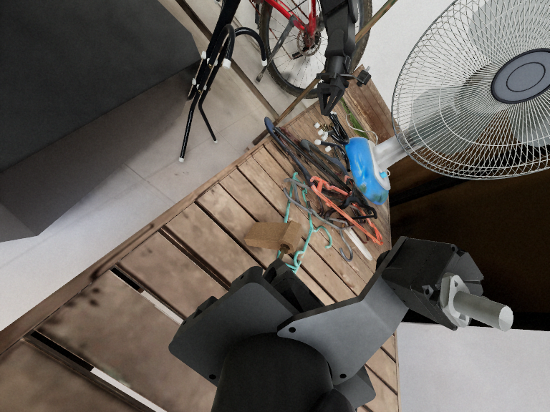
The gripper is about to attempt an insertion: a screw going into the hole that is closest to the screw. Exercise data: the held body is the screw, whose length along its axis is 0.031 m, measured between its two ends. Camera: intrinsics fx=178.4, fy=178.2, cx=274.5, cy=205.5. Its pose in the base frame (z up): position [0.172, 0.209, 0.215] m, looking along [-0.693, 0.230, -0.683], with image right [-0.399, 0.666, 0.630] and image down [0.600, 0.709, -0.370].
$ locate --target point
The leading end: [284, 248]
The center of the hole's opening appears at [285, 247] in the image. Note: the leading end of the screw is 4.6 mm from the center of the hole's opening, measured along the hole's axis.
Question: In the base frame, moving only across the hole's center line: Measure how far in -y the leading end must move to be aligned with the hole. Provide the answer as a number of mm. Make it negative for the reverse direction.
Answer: -1.3

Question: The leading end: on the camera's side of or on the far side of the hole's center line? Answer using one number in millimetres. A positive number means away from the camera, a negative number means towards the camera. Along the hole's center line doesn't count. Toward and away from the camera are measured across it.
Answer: -3.1

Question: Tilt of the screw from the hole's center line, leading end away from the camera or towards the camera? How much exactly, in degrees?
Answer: Can't tell exactly from this view: probably between 18.0° towards and 15.0° away. I'd look again from closer, or from another side.

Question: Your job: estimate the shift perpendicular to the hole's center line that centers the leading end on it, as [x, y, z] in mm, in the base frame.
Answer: [0.0, 1.3, -2.8]

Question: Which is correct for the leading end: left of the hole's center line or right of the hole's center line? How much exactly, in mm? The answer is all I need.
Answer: right, 0.3 mm

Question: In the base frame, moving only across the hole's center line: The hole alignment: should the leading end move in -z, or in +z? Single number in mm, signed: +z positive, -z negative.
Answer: -2.8
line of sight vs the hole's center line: 55.9°
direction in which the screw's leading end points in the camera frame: [0.38, -0.54, 0.75]
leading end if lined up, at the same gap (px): [283, 250]
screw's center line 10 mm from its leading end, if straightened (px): [281, 255]
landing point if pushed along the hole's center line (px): [285, 245]
